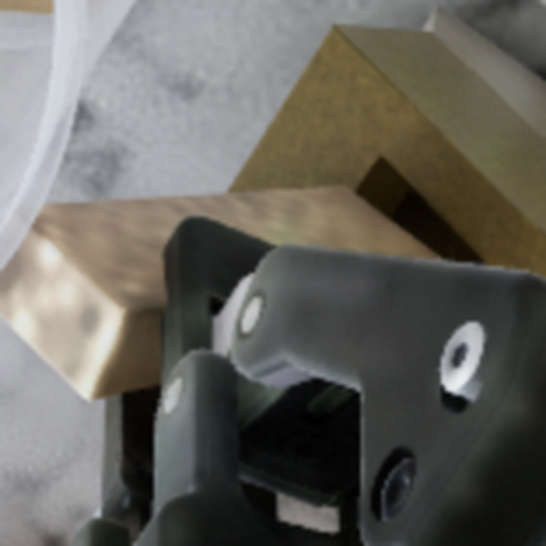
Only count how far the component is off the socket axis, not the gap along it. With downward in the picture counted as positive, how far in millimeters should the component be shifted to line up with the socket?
-2 mm

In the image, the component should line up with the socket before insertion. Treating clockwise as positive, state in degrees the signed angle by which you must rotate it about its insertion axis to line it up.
+10°

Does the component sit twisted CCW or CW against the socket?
It sits twisted 10° CCW.

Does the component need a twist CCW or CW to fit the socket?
It needs a 10° twist CW.

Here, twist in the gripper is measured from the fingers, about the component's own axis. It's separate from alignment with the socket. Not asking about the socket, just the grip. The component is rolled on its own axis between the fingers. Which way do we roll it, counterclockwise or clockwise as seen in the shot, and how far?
Clockwise, 8°

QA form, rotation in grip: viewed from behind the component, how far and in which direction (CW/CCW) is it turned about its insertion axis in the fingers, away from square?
8° CCW

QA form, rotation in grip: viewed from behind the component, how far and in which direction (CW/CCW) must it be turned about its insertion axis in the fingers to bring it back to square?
8° CW

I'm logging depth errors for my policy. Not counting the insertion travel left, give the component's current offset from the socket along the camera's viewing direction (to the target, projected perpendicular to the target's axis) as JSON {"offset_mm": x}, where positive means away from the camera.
{"offset_mm": 2}

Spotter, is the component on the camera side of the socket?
No
